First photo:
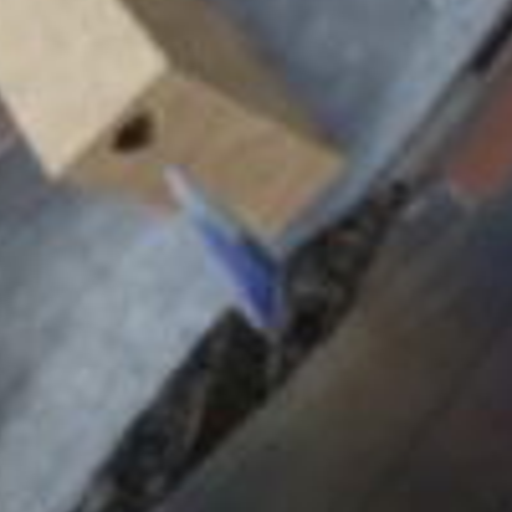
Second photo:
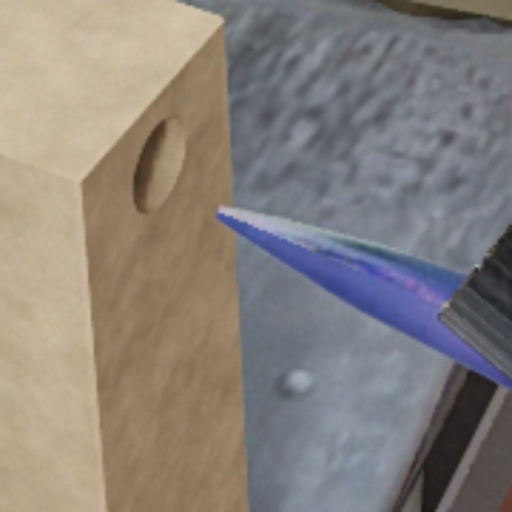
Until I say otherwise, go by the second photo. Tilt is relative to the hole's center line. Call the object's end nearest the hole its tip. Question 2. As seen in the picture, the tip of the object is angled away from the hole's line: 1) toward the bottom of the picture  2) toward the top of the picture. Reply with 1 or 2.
2
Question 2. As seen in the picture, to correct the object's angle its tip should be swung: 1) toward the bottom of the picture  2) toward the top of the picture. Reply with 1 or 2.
1
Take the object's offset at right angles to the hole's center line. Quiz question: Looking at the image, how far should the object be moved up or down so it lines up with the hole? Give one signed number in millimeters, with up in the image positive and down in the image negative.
+2 mm
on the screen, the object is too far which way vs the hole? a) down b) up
a
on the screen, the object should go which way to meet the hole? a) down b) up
b
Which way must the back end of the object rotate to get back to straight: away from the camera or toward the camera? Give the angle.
Toward the camera, 7°
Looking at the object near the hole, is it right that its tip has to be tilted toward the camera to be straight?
No
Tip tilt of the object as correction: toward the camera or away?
As correction, the tip should be tilted 7° away from the camera.
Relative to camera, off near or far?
Far
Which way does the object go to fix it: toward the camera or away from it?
Toward the camera, 2 mm.
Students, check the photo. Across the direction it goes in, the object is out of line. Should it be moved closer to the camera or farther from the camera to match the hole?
Closer
